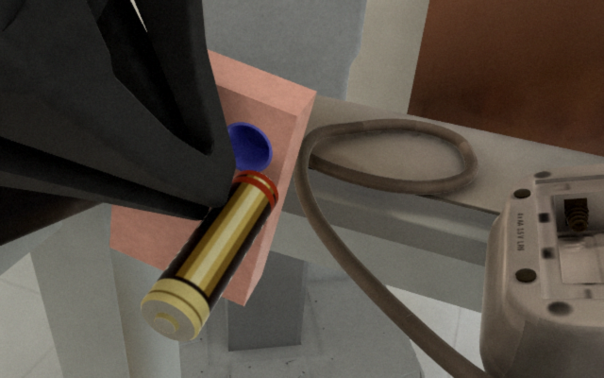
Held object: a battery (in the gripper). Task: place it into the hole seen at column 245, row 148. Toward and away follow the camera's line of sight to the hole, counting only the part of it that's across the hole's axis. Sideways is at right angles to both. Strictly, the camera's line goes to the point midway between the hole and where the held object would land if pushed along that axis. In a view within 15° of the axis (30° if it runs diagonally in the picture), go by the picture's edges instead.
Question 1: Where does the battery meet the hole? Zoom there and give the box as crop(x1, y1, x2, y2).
crop(100, 40, 390, 330)
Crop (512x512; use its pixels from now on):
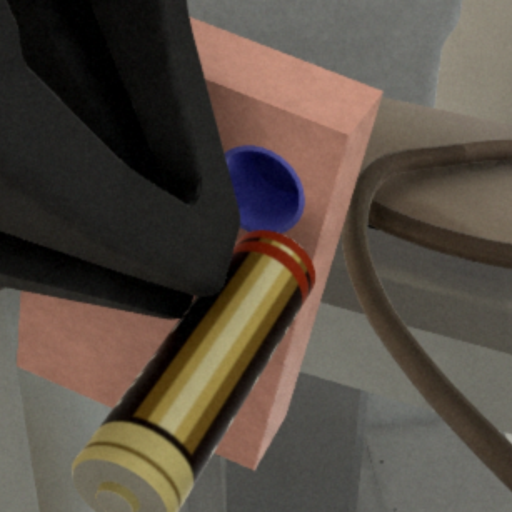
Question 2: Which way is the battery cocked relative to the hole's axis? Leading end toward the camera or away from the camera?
Toward
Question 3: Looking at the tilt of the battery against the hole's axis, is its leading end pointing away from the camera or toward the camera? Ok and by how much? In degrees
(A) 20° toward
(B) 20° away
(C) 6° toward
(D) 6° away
C
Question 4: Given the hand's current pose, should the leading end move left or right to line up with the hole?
Left
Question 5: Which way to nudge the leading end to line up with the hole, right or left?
Left
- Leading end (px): (276, 263)
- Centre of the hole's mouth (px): (257, 191)
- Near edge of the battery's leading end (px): (297, 238)
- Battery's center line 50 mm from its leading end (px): (114, 504)
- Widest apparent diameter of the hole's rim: 89 px
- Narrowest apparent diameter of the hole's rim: 72 px
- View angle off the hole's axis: 36°
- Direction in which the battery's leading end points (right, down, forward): [0.33, -0.59, 0.74]
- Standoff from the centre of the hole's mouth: 13.2 mm
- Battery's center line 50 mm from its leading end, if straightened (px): (119, 477)
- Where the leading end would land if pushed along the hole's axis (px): (305, 224)
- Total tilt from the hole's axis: 6°
